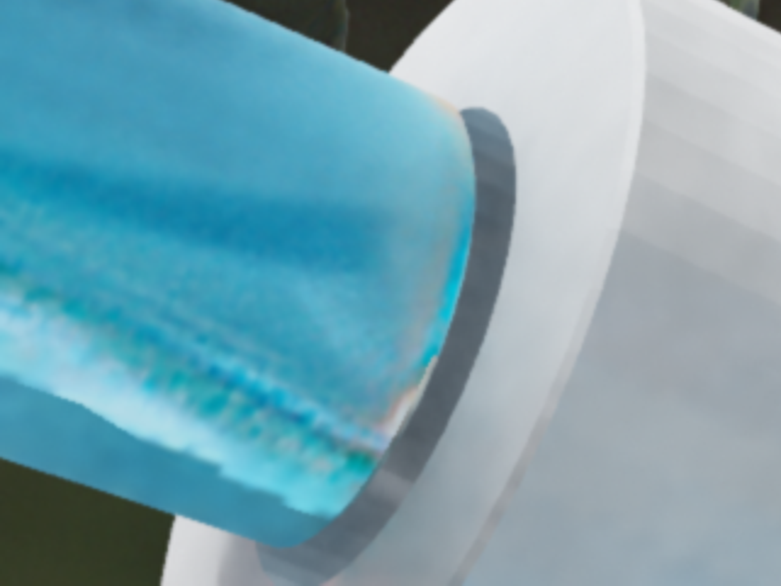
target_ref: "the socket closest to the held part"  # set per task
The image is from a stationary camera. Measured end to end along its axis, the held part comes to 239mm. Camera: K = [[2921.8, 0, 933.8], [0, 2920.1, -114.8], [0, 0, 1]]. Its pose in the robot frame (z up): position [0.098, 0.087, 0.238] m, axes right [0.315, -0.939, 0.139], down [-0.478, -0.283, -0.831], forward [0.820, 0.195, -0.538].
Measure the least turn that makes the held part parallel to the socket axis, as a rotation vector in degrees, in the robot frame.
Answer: [1, 2, -3]
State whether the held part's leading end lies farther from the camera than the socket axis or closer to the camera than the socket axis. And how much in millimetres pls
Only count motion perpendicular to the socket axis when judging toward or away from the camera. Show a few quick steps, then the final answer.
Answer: Leading end at (369, 319), socket at (381, 341)
Gap along the axis ≈ 1.2 mm
Pushed straight in, it lands at (383, 325)
Its miss has a component of 4.8 px farther from the camera
Scale that way ≈ 4.35 px/mm
Offset = 4.8 / 4.35 = 1.1 mm
Answer: 1.1 mm farther
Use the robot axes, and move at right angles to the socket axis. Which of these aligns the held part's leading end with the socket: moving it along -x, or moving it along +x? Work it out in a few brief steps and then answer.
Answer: Move down in the image ≈ 1.2 mm, along [-0.72, 0.07, -0.69]
Move farther from the camera ≈ -1.1 mm, along [0.57, 0.62, -0.54]
x: 1.2 × -0.72 + -1.1 × 0.57 = -1.5 mm
Answer: -x
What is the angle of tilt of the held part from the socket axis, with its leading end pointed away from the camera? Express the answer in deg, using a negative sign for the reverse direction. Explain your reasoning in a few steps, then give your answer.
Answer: If it were straight, the held part would be seen about 71° from end-on
It's seen about 70° from end-on
Its back end leans 71 - 70 = 1° closer to the camera, so its leading end points farther from the camera
Answer: 1
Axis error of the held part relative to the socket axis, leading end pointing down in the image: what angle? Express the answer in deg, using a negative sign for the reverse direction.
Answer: -3
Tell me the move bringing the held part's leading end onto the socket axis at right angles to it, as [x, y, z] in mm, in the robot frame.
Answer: [-1.5, -0.6, -0.2]
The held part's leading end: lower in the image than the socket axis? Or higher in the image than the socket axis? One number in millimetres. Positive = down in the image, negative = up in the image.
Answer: -1.2
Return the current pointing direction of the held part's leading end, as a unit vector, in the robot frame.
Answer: [0.44, -0.77, -0.46]
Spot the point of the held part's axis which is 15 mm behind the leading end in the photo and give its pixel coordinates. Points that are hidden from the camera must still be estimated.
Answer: (192, 254)
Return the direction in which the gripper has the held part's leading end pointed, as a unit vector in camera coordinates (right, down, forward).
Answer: [0.80, 0.39, 0.45]
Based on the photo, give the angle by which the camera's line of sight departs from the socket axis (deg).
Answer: 70
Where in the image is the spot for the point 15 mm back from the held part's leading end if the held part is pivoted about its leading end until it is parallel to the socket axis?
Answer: (196, 243)
